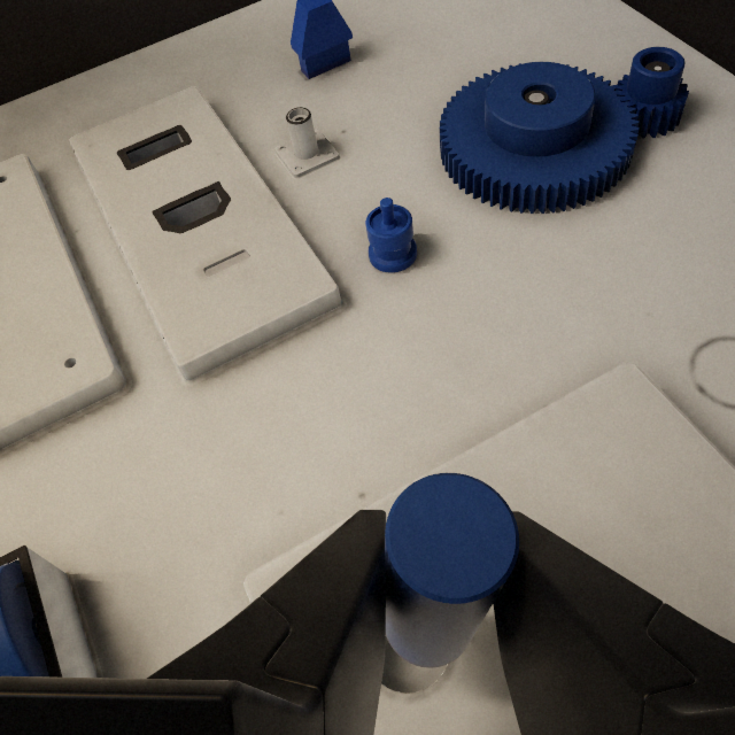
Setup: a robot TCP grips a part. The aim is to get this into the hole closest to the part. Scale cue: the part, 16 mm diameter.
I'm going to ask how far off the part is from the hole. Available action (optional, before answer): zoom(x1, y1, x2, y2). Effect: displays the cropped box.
zoom(310, 415, 630, 735)
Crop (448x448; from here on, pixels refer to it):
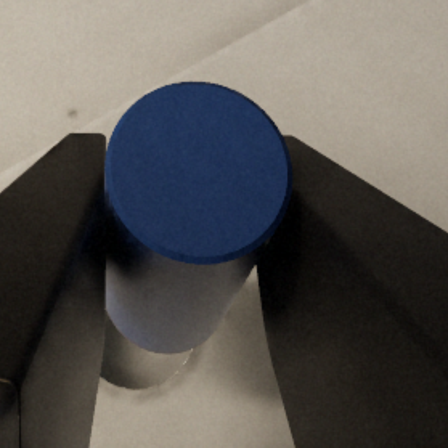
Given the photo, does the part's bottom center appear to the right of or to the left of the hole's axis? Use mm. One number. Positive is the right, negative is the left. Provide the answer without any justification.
5.0
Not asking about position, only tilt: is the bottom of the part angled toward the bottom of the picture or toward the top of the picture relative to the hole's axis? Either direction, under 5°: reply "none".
none
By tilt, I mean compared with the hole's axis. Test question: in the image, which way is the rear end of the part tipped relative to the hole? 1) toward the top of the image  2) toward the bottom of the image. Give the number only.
2
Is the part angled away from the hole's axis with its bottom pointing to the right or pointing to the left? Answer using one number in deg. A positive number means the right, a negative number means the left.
-6
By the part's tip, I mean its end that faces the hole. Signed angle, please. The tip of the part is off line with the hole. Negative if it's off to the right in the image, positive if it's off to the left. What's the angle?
6°
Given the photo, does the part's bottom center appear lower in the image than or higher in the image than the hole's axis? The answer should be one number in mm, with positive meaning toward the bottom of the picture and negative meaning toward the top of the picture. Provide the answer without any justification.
-0.2
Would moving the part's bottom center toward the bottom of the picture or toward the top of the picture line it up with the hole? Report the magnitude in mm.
0.2 mm down
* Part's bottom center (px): (165, 287)
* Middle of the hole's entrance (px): (136, 325)
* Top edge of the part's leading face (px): (162, 223)
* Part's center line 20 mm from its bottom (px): (175, 249)
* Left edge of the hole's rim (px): (77, 326)
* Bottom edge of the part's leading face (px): (167, 354)
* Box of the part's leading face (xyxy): [102, 223, 228, 354]
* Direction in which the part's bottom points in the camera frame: [0.01, 0.51, 0.86]
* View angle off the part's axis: 12°
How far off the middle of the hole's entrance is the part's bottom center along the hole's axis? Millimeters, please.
Hard to tell when looking along the axis: about 15 to 32 mm. A side view would settle it.
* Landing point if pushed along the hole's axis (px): (171, 322)
